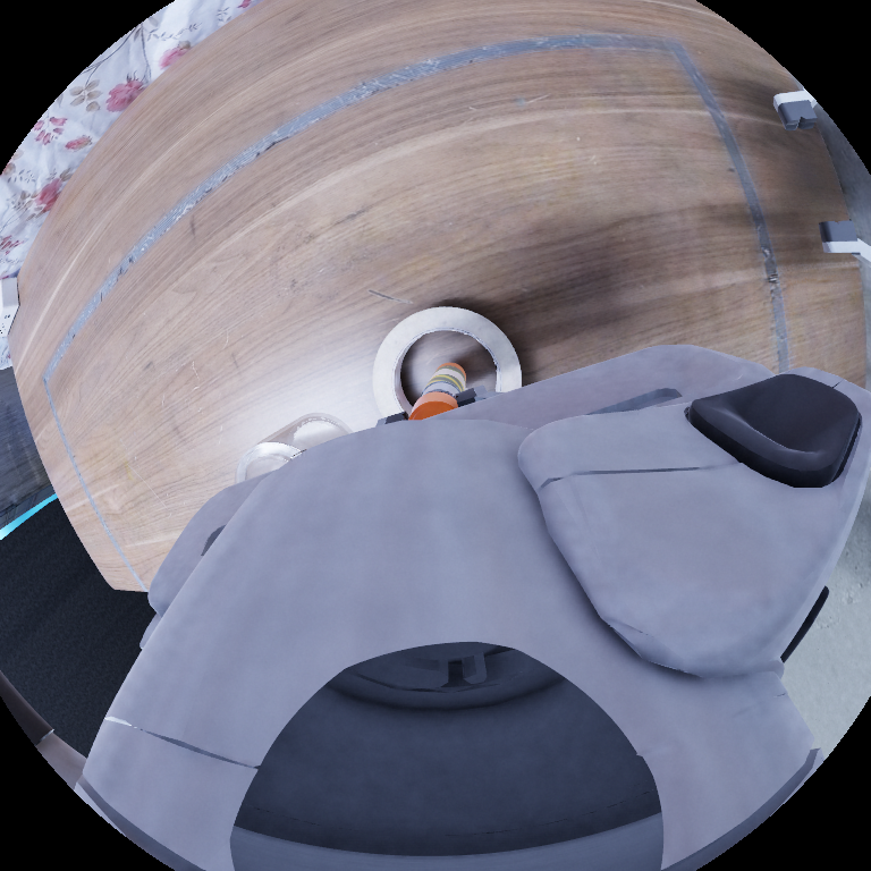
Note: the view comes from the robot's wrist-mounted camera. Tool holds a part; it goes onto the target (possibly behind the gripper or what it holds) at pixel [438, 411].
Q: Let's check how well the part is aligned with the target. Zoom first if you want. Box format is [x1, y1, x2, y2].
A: [380, 360, 500, 480]
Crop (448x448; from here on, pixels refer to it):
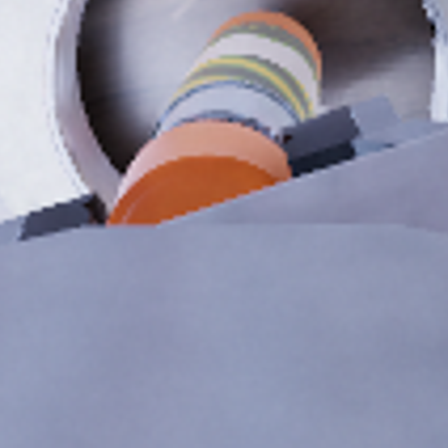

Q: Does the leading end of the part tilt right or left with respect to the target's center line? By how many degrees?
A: left, 3 degrees

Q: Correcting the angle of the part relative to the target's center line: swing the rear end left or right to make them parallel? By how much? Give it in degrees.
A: left, 3 degrees

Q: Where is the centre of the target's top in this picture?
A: (219, 192)

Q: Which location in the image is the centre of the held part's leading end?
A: (212, 213)

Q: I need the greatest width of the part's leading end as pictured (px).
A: 190 px

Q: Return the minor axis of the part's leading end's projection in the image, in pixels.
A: 183 px

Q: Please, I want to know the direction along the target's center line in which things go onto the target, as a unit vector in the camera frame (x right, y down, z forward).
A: [0.10, -0.34, 0.93]

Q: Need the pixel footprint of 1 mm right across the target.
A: 6.8

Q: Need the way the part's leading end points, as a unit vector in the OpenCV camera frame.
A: [0.03, -0.30, 0.95]

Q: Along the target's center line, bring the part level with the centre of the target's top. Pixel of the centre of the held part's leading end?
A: (219, 193)

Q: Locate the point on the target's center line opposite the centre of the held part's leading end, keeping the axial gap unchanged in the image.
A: (211, 212)
